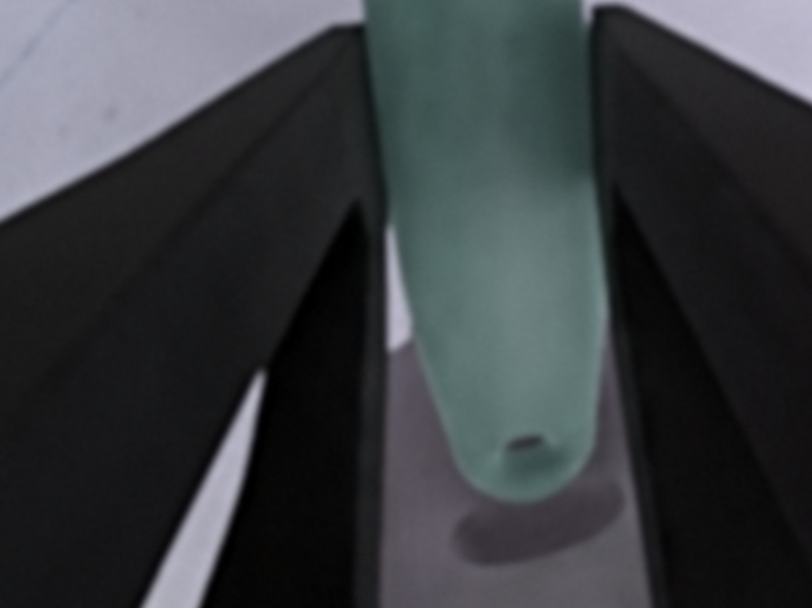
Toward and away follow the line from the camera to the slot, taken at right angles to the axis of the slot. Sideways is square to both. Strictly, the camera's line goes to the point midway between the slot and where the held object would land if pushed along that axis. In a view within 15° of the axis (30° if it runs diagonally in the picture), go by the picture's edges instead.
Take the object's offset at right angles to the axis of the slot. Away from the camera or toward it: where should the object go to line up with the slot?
Toward it
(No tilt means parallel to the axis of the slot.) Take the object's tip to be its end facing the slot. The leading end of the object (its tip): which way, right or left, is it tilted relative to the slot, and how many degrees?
Left, 13°
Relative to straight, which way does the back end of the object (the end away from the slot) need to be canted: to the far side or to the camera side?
Camera side
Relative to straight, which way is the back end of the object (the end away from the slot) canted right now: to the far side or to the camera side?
Far side
